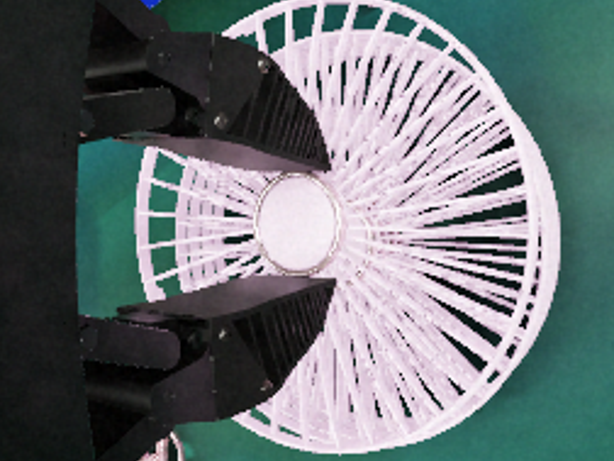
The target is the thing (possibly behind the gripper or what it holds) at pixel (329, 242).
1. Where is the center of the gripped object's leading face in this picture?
[314, 223]
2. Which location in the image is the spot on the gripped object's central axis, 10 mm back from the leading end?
[298, 223]
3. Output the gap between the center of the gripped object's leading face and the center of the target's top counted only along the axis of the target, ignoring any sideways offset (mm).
9 mm
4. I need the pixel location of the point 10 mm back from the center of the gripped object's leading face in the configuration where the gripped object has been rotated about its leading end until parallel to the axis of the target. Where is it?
[298, 224]
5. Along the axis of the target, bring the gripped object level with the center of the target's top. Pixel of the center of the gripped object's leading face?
[327, 223]
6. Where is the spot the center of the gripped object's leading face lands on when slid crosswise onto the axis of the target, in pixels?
[315, 244]
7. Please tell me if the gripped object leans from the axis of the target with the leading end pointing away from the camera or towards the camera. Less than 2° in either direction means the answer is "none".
none
